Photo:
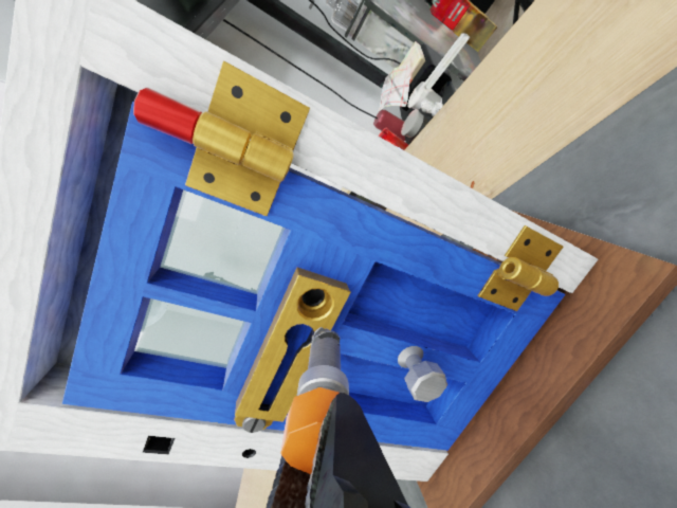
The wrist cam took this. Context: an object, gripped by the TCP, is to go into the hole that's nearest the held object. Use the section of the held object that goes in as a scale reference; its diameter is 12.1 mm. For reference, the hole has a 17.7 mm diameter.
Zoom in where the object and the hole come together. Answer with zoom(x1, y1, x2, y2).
zoom(250, 240, 420, 410)
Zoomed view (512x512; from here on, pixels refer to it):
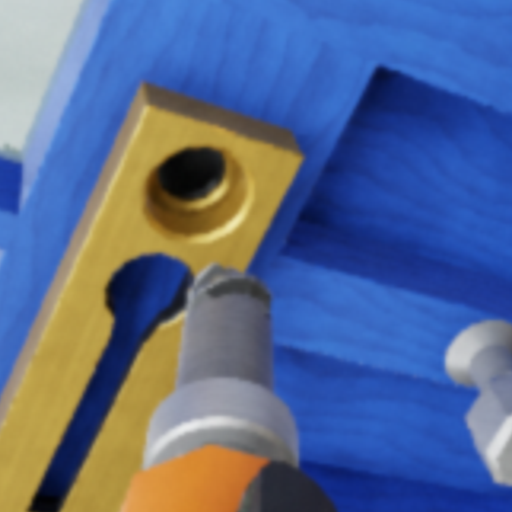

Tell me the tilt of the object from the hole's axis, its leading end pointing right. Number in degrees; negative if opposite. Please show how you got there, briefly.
Leading end at (230, 272)
30 mm back along its center line: (223, 426)
If it were straight, that would be at (275, 431)
The difference has a component of 49.4 px left
At about 8.72 px/mm, that's 49.4 / 8.72 = 5.7 mm
Its back end leans asin(5.7 / 30) = 11° that way, so its leading end points right
Final answer: 11

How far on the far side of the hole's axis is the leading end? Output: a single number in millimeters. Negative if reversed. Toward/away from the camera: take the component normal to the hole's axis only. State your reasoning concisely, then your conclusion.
Leading end at (230, 272), hole at (198, 194)
Gap along the axis ≈ 25.1 mm
Pushed straight in, it lands at (204, 182)
Its miss has a component of 9.0 px closer to the camera
Scale that way ≈ 4.92 px/mm
Offset = 9.0 / 4.92 = 1.8 mm
Final answer: -1.8

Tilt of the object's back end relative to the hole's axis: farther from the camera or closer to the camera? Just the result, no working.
Closer
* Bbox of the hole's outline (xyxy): [146, 149, 248, 237]
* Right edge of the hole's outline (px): (247, 179)
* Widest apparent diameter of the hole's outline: 103 px
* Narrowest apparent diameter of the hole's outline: 87 px
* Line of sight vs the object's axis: 35 degrees
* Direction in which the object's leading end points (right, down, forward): [-0.01, -0.34, 0.94]
